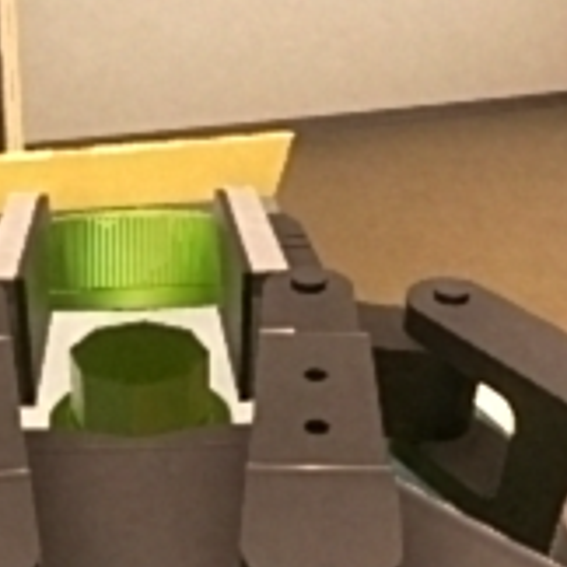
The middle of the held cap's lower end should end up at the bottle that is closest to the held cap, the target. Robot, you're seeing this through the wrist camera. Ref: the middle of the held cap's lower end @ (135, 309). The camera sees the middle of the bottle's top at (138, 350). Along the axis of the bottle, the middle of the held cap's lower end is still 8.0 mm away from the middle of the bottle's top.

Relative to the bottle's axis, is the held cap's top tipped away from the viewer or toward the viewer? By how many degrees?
Away, 26.0°

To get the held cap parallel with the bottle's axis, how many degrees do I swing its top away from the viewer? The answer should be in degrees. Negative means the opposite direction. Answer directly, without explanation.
-26.0

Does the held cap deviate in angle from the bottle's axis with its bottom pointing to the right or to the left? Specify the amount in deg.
Right, 0.4°

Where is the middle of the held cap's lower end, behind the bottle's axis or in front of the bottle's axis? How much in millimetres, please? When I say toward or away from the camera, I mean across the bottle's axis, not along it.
Behind, 0.1 mm

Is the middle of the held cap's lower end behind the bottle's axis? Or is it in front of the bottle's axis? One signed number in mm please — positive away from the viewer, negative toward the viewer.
+0.1
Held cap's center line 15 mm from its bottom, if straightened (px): (132, 228)
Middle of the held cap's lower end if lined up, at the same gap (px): (137, 310)
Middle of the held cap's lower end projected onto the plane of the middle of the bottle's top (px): (136, 350)
